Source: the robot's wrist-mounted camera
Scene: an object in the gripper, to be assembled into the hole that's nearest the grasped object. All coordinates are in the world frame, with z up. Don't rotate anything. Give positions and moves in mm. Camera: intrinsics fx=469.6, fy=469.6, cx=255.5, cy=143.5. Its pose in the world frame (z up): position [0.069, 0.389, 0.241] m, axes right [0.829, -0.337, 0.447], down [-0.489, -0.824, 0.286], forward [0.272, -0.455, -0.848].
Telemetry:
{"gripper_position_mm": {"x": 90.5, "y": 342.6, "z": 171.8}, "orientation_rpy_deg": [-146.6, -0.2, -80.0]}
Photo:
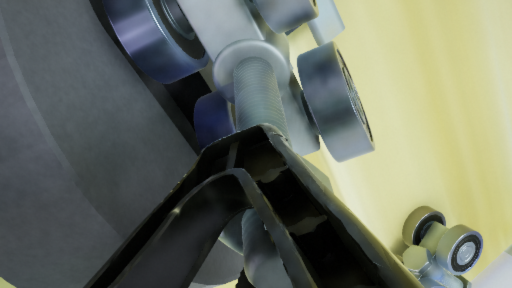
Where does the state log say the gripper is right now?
{"x": 90.5, "y": 342.6, "z": 171.8}
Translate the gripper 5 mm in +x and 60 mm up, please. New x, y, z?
{"x": 95.5, "y": 342.6, "z": 231.8}
